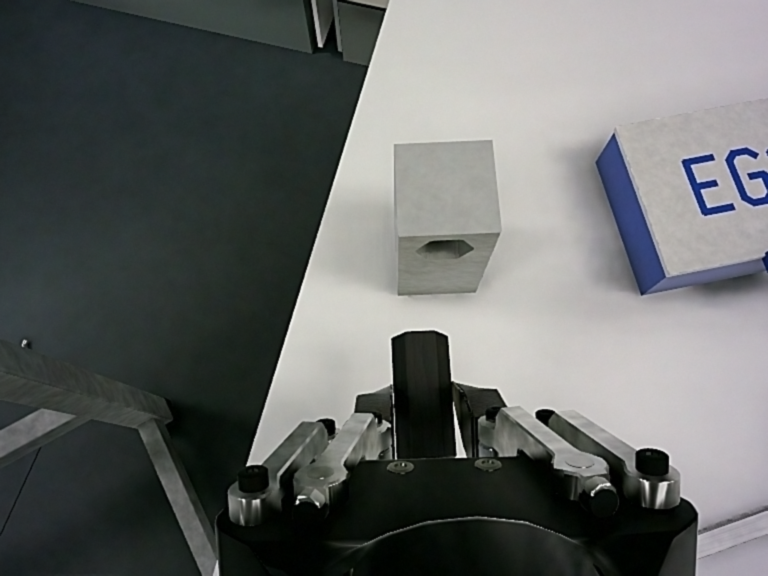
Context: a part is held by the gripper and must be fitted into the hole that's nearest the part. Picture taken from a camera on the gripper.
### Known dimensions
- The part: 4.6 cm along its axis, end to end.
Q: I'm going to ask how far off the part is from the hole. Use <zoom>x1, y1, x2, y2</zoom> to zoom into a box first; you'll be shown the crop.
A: <zoom>240, 80, 580, 420</zoom>
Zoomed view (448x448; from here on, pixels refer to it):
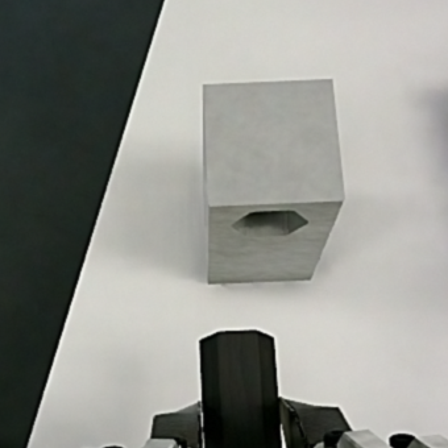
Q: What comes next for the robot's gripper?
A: Shift the part 12.1 mm right. Then slide it straight in.
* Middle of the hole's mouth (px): [269, 224]
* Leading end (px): [236, 337]
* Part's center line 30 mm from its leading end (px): [242, 440]
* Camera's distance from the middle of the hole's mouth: 25.0 cm
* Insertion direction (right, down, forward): [-0.04, -0.95, 0.30]
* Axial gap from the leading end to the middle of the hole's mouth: 34.9 mm
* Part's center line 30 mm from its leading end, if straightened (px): [242, 440]
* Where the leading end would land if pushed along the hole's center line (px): [230, 226]
